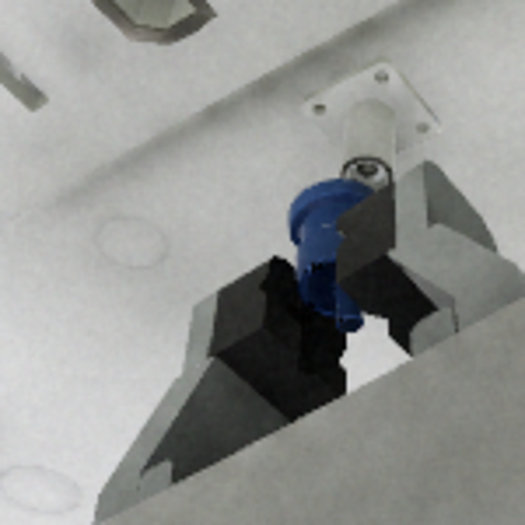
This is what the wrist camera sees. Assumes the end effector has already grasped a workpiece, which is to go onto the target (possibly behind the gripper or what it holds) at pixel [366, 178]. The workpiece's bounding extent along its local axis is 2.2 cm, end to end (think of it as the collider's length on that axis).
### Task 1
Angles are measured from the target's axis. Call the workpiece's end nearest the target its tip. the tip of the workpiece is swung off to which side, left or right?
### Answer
left

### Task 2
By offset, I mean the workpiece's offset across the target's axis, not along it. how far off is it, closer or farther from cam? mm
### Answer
closer, 2.1 mm
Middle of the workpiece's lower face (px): (336, 213)
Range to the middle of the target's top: 17.8 cm
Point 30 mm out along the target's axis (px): (355, 323)
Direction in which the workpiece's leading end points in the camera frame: [-0.07, -0.72, 0.69]
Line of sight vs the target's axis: 42 degrees
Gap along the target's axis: 10.7 mm
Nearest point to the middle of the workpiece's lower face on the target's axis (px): (363, 226)
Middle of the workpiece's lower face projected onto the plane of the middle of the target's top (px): (340, 165)
